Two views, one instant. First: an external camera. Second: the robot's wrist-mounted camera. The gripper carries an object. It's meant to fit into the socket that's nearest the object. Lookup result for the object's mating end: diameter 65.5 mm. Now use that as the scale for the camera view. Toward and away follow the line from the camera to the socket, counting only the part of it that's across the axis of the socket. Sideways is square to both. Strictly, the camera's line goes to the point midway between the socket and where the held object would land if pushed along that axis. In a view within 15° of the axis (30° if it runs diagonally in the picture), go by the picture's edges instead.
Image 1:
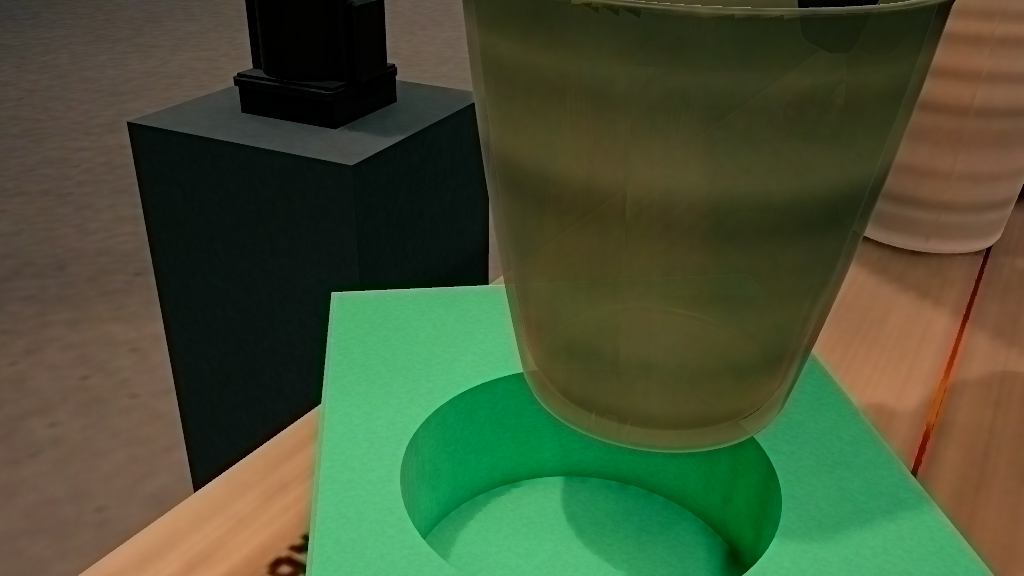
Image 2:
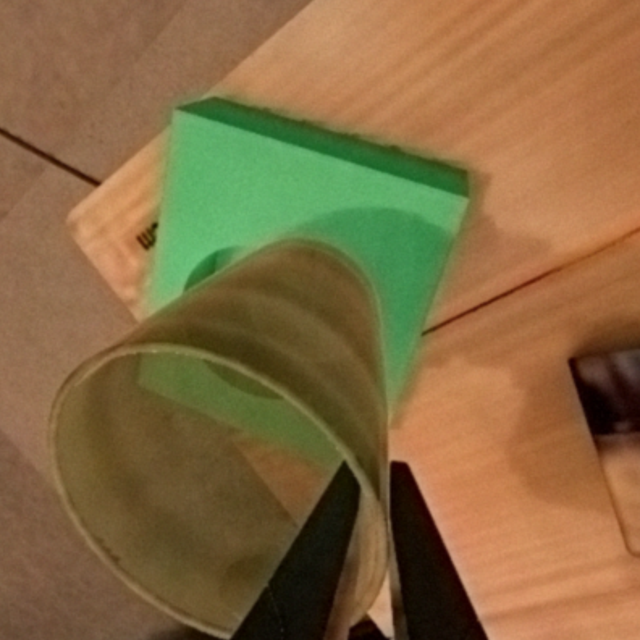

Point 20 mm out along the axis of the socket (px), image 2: (238, 357)
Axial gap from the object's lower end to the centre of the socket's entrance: 4.7 mm
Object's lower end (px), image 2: (308, 301)
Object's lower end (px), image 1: (652, 377)
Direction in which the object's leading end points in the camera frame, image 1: [-0.02, 0.89, 0.46]
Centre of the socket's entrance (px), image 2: (258, 325)
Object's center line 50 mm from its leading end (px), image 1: (678, 147)
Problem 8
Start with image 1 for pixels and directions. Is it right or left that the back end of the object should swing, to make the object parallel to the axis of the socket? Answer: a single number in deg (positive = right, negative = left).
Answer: 0
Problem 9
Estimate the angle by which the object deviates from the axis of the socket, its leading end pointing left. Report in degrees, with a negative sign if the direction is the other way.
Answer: 0
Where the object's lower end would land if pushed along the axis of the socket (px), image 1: (650, 396)
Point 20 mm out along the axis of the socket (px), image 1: (595, 378)
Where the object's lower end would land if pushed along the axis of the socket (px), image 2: (312, 294)
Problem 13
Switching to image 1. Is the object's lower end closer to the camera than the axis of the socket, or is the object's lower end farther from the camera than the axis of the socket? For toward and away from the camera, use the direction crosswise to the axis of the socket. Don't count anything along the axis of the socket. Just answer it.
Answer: Farther
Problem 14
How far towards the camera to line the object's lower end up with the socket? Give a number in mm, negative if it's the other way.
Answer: 26.4
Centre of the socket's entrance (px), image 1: (588, 468)
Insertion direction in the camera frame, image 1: [-0.02, 0.89, 0.46]
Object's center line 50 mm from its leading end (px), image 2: (257, 398)
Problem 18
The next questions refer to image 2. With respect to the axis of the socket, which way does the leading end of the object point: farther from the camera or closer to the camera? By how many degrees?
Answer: 0°
